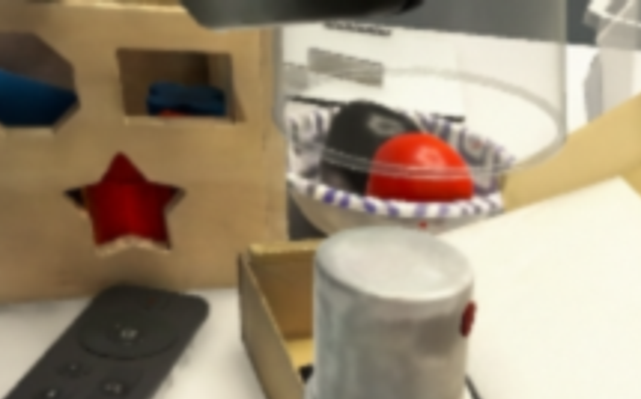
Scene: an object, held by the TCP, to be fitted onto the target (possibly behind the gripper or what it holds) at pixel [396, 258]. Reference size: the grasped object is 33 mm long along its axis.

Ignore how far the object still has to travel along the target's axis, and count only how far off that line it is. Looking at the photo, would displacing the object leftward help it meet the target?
Yes
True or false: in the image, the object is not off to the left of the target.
True
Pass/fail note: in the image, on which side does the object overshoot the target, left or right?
Right
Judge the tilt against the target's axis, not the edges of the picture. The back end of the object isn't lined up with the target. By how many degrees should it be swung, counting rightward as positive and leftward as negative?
+4°
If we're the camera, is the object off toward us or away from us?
toward us
